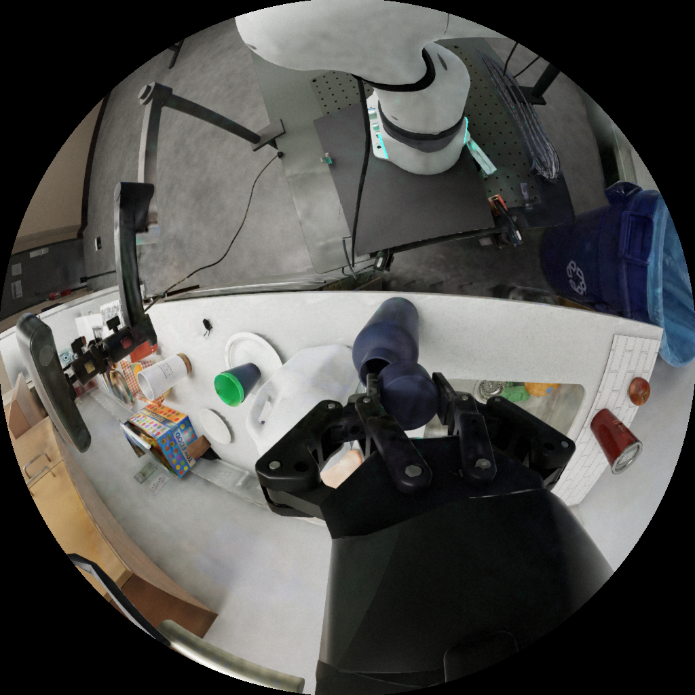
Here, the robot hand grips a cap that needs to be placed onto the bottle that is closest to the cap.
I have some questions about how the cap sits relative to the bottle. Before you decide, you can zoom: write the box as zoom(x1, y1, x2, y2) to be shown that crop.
zoom(340, 300, 510, 470)
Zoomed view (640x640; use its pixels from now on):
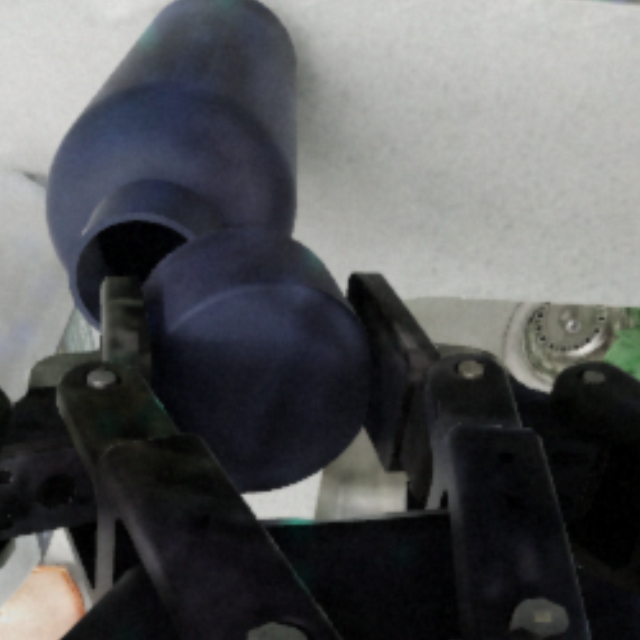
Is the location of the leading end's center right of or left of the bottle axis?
right
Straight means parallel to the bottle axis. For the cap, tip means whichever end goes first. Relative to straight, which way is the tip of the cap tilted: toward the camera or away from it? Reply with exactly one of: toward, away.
away
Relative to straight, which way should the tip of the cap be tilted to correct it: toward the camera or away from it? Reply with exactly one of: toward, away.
toward
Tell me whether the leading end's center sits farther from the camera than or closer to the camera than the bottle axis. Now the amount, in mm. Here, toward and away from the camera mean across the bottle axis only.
closer, 14.1 mm
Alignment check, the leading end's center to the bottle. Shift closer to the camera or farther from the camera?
farther
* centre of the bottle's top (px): (142, 282)
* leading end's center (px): (236, 326)
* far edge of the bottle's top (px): (127, 346)
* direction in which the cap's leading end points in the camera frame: [0.06, -0.29, 0.96]
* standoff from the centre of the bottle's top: 33.3 mm
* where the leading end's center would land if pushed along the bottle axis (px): (247, 253)
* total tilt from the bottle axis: 13.6°
